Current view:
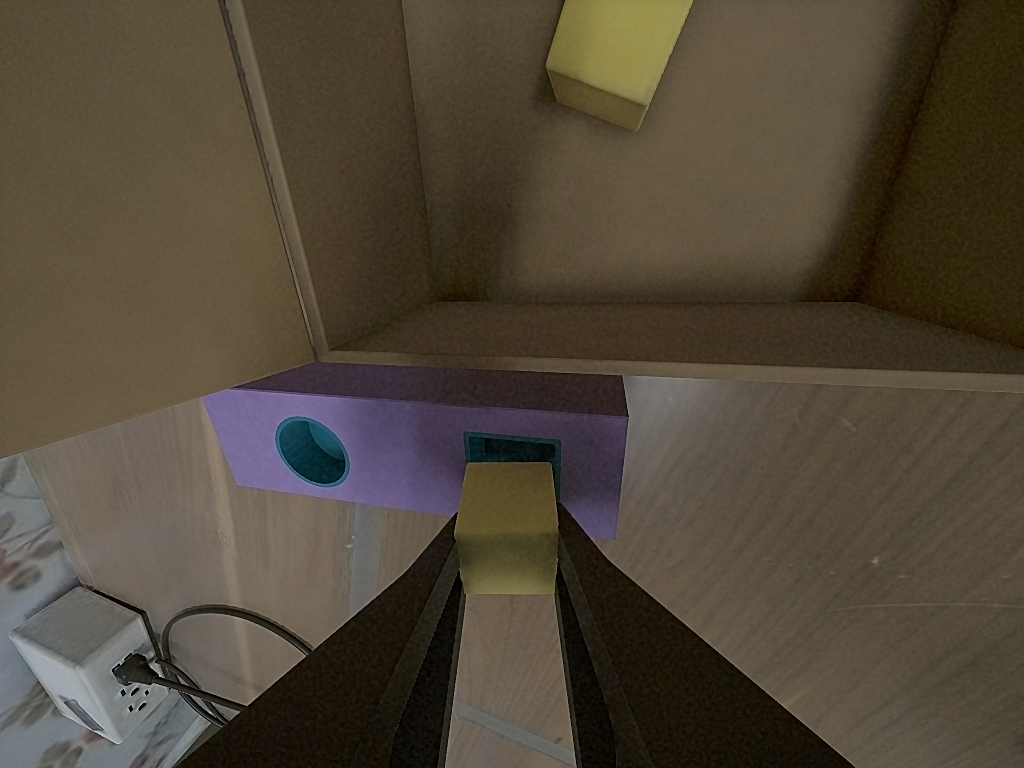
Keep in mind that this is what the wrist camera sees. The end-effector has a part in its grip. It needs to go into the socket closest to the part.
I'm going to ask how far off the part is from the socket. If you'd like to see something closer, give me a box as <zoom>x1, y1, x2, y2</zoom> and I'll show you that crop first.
<zoom>390, 330, 630, 570</zoom>
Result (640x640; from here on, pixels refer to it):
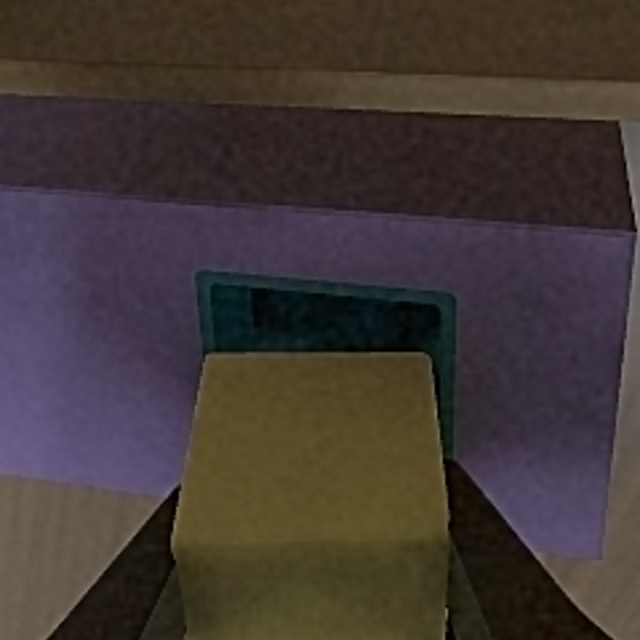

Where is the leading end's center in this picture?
(319, 431)

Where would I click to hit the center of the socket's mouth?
(325, 391)

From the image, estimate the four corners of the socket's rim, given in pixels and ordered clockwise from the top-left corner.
(208, 282), (441, 304), (438, 494), (225, 465)

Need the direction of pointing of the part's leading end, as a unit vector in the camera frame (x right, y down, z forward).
[0.02, -0.49, 0.87]

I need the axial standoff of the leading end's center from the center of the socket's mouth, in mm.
5 mm

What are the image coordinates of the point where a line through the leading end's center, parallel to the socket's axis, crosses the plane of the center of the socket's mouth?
(328, 406)

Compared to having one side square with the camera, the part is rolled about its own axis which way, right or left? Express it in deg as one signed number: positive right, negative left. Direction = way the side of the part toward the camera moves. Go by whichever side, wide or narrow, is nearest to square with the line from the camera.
-2

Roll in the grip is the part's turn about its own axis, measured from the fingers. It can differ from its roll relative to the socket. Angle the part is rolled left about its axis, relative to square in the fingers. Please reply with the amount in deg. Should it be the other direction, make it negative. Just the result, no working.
0

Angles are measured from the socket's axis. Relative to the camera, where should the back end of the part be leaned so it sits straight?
Toward the camera

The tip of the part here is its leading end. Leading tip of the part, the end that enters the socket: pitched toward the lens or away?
Toward the lens

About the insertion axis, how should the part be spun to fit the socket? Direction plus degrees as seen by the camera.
CCW 2°

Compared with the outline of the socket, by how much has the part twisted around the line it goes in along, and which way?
Clockwise, 2°.

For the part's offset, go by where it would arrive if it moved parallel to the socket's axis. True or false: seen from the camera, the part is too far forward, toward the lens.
False

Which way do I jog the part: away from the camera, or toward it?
toward

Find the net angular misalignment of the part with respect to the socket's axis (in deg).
13°
